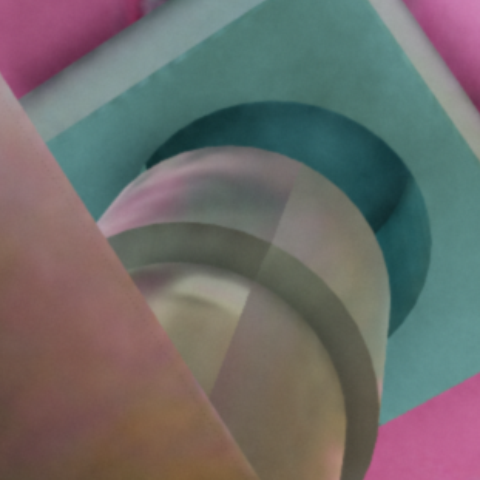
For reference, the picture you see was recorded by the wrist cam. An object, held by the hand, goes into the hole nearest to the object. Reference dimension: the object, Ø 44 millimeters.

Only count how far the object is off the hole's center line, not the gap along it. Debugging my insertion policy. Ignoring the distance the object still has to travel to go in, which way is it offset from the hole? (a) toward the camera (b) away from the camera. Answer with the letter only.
b
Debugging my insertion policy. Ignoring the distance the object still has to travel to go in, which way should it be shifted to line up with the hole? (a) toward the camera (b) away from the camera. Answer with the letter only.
a
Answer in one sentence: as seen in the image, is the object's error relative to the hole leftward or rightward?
Its error is leftward.
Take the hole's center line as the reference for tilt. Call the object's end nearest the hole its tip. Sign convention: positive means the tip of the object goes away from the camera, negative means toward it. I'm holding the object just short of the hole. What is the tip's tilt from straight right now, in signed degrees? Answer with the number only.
8
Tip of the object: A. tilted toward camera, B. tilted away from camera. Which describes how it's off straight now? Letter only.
B
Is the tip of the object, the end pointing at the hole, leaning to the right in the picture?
Yes
